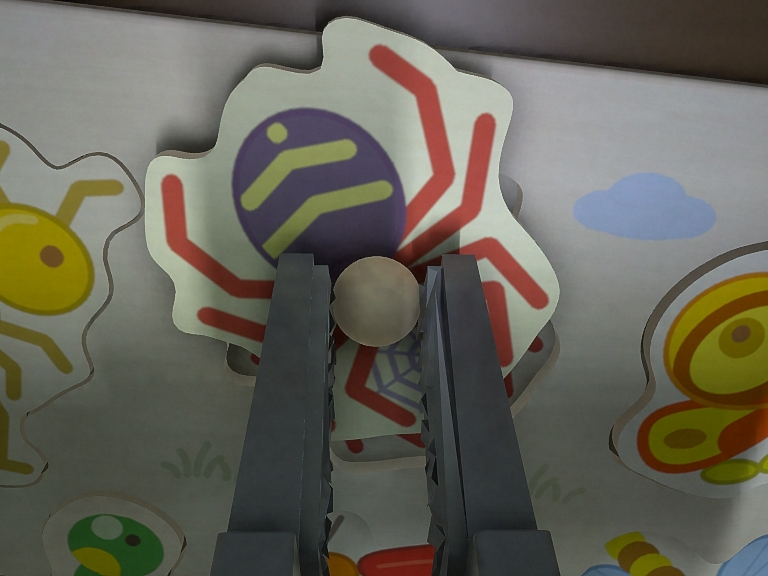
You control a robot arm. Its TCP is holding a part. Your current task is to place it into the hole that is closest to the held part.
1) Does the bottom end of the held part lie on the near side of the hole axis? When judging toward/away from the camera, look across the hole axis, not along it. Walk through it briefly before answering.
Leading end at (363, 248), hole at (391, 319)
Gap along the axis ≈ 10.4 mm
Pushed straight in, it lands at (361, 224)
Its miss has a component of 97.4 px to the near side
Scale that way ≈ 5.45 px/mm
Offset = 97.4 / 5.45 = 17.9 mm
So: yes

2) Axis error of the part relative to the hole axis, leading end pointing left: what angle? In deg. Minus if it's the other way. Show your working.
Leading end at (363, 248)
10 mm back along its center line: (364, 273)
If it were straight, that would be at (364, 275)
The difference has a component of 0.1 px left
At about 7.22 px/mm, that's 0.1 / 7.22 = 0.0 mm
Its tail end leans asin(0.0 / 10) = 0° that way
So: 0

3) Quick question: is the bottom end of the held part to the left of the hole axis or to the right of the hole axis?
left

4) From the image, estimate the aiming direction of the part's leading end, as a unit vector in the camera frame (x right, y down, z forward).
[-0.04, -0.41, 0.91]

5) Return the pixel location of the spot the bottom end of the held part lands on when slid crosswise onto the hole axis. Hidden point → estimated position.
(395, 349)
